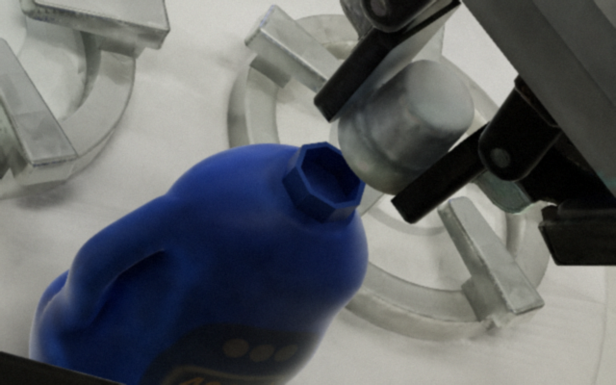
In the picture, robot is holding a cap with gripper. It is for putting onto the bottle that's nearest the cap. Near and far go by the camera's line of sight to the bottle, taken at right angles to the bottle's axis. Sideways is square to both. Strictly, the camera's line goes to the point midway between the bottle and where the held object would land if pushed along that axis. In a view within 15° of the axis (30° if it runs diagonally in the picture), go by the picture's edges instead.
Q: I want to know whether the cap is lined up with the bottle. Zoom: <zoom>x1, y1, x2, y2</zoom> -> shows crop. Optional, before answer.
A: <zoom>220, 20, 540, 340</zoom>
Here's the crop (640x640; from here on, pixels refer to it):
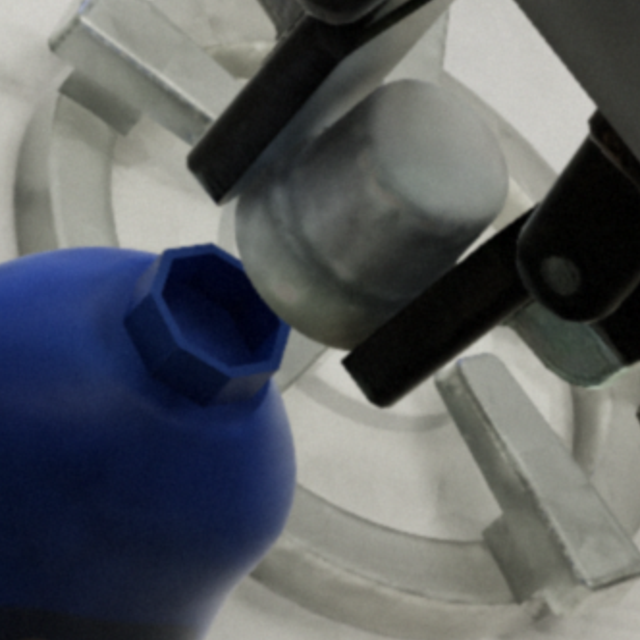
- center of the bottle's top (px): [222, 308]
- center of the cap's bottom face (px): [325, 257]
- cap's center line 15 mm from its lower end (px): [396, 190]
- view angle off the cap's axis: 45 degrees
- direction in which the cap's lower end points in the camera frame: [-0.47, 0.46, 0.75]
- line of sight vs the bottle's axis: 49 degrees

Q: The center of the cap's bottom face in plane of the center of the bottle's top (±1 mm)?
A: no
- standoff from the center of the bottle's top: 21 mm
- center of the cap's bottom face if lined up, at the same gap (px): [319, 206]
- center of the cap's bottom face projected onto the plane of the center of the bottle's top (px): [227, 358]

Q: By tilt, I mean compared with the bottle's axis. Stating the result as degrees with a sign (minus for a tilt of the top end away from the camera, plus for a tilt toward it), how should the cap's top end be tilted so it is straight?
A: -6°

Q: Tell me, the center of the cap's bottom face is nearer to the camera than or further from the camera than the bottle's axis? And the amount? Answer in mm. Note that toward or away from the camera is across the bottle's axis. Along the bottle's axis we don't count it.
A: 6 mm nearer

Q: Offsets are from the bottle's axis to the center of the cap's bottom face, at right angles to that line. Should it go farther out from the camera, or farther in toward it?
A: Farther out from the camera, 6 mm.
